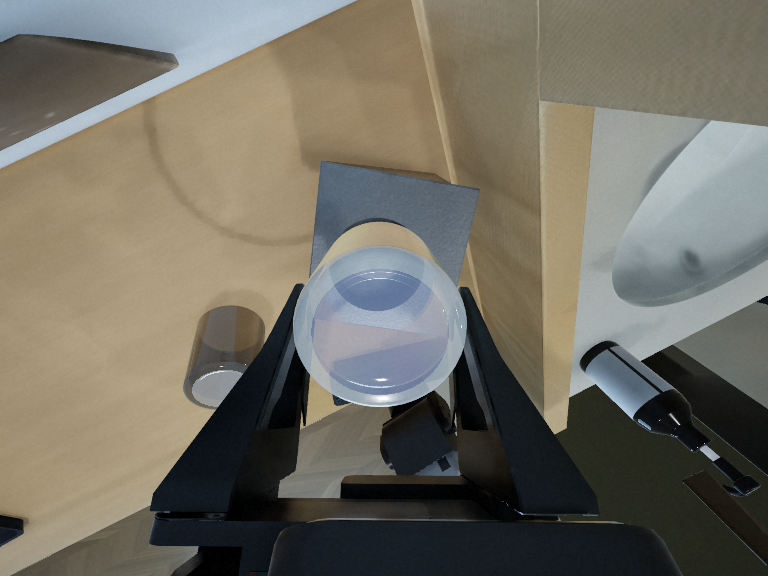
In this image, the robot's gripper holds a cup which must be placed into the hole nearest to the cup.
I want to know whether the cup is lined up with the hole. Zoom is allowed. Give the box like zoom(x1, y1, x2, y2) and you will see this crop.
zoom(250, 160, 480, 390)
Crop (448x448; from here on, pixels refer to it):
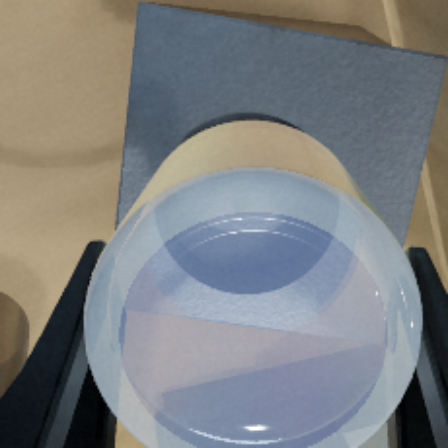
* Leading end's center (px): (252, 234)
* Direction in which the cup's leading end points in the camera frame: [-0.02, -0.28, 0.96]
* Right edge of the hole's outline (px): (339, 206)
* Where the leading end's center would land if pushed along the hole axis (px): (249, 199)

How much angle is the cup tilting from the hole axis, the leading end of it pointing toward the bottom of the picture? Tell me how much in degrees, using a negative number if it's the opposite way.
0
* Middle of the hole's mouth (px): (247, 207)
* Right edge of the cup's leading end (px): (363, 233)
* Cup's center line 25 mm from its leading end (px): (252, 257)

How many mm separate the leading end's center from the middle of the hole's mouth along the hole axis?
Unclear when looking along the axis: roughly 42 to 68 mm. A look from the side would help.

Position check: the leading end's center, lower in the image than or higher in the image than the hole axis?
Higher
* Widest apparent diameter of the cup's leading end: 224 px
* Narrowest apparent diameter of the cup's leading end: 215 px

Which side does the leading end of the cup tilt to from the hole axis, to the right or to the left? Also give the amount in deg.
Right, 1 degree

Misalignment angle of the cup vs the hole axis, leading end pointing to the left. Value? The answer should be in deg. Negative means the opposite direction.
-1
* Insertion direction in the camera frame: [-0.03, -0.27, 0.96]
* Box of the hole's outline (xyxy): [154, 113, 338, 294]
